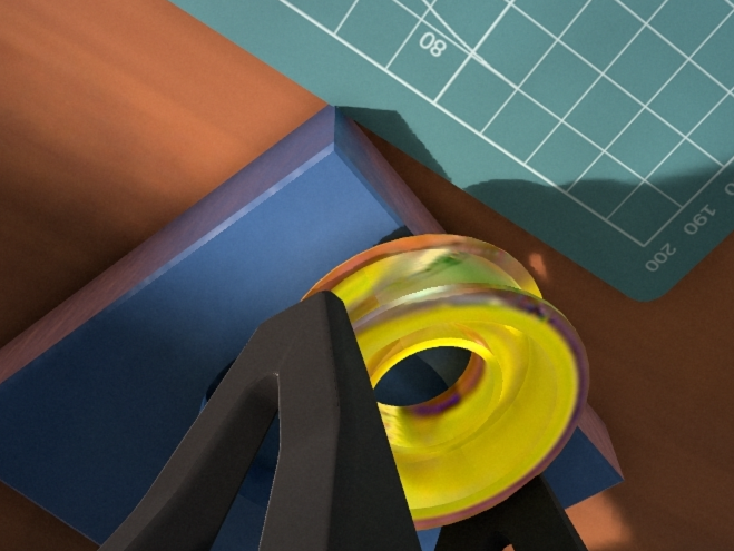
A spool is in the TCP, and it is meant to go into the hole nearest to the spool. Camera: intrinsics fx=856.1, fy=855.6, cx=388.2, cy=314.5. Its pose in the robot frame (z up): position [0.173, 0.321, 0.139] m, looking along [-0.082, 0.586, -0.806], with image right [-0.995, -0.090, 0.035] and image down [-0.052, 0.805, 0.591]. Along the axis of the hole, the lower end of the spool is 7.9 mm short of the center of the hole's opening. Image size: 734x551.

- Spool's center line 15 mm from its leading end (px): (440, 415)
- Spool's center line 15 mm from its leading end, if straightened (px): (419, 418)
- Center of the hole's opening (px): (330, 434)

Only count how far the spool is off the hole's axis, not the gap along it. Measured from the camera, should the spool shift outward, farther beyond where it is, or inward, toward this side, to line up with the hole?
Outward

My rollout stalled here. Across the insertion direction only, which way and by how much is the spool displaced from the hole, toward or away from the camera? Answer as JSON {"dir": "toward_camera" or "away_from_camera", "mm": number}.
{"dir": "toward_camera", "mm": 25.0}

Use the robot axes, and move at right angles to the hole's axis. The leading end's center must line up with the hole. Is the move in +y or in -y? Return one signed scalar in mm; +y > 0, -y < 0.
+26.3

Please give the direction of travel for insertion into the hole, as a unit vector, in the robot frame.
[0.00, 0.00, -1.00]

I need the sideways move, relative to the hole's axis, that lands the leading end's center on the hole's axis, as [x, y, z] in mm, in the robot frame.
[13.1, 26.3, 0.0]
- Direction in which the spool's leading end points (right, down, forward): [-0.26, -0.56, 0.78]
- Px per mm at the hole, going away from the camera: 3.7

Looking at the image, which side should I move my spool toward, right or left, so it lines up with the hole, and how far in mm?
Left, 15.6 mm

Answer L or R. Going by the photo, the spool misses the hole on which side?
R
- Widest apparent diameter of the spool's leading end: 284 px
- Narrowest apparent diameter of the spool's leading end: 214 px
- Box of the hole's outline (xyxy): [198, 330, 459, 520]
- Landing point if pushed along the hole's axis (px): (411, 330)
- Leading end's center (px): (413, 358)
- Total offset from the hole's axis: 29.4 mm
